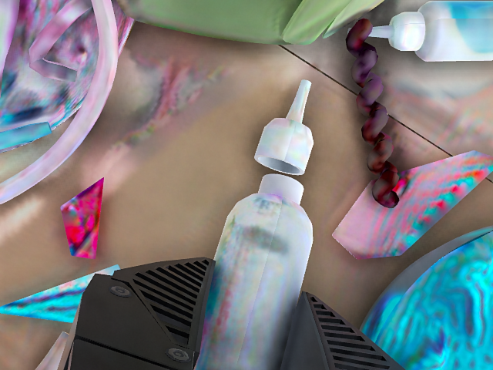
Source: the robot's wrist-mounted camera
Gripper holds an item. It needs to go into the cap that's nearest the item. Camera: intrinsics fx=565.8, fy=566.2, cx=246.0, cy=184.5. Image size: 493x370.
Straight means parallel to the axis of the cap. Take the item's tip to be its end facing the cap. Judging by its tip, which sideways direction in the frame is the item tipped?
Left
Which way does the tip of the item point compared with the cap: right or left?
Left
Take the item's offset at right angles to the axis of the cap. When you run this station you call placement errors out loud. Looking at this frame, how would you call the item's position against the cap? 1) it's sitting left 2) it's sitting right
2
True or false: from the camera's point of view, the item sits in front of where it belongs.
True
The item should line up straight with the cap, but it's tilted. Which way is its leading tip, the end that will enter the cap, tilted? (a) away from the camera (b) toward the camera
a
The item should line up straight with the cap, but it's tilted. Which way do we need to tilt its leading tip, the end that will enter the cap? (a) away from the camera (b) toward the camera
b
